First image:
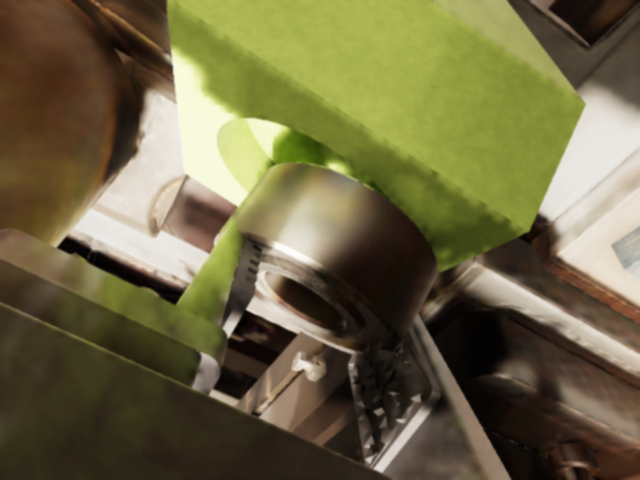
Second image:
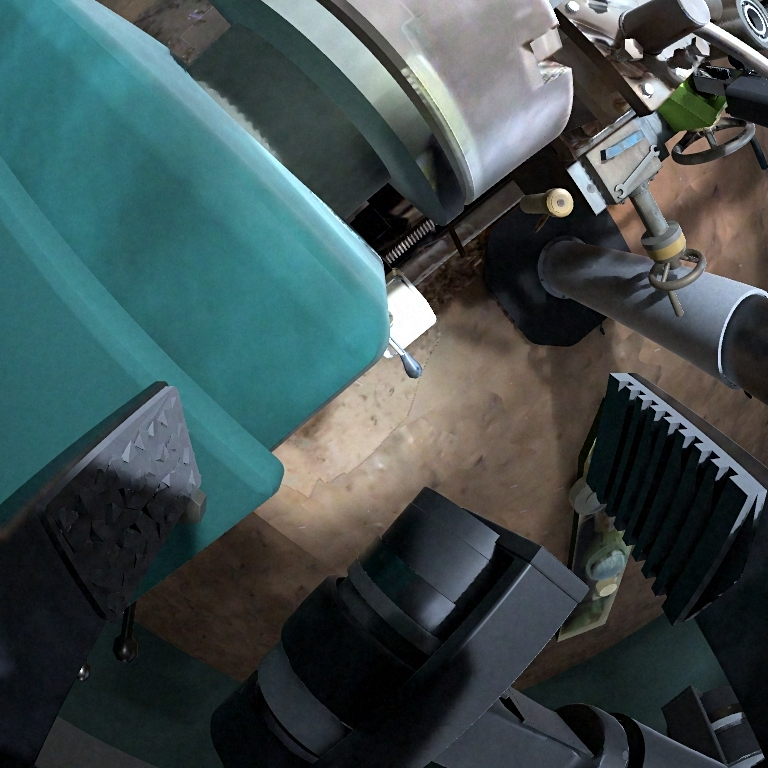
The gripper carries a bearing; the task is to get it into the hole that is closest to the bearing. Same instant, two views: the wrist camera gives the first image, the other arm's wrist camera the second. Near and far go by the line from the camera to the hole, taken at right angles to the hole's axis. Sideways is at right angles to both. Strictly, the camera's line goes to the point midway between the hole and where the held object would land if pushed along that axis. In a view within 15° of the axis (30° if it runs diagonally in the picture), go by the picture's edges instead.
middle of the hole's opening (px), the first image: (308, 197)
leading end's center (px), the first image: (345, 231)
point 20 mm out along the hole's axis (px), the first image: (267, 261)
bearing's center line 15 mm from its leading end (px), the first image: (316, 278)
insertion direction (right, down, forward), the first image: [0.49, -0.80, 0.33]
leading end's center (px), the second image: (701, 88)
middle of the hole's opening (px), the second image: (703, 86)
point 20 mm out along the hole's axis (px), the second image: (706, 77)
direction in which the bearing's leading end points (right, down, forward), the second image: [0.20, 0.12, 0.97]
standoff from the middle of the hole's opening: 2.8 mm
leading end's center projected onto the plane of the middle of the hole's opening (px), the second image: (701, 89)
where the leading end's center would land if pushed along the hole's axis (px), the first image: (351, 222)

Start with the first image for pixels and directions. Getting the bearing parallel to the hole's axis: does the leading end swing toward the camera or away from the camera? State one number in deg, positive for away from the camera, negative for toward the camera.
-4.1

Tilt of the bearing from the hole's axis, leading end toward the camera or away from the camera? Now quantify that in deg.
4.1° away

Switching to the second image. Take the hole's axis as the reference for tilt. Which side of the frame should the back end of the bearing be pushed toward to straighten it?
Left
